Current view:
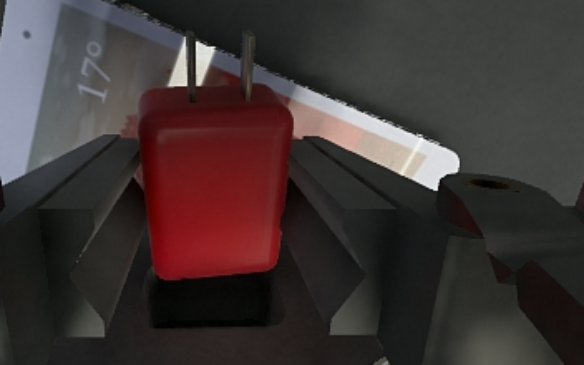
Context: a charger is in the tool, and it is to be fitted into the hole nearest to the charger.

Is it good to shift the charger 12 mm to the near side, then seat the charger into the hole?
Not yet. Swing the charger's back end 7° to the far side, pivoting on its leading end. Turn it 6° clockwise, as seen from its back end. Then make that move, and push it straight in.

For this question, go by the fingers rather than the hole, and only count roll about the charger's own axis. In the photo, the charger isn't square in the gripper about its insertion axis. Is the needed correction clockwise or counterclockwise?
Clockwise

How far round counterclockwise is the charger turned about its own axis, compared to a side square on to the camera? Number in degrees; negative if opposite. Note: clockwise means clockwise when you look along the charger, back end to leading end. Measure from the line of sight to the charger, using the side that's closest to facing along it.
7

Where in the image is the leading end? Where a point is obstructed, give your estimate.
(212, 254)

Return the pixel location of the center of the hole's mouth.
(211, 291)

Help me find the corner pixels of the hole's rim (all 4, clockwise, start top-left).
(147, 263), (272, 261), (289, 325), (134, 329)

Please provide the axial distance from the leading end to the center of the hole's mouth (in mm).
4 mm

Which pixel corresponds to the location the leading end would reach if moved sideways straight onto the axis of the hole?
(211, 280)

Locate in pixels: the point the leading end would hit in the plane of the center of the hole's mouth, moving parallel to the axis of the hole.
(212, 264)
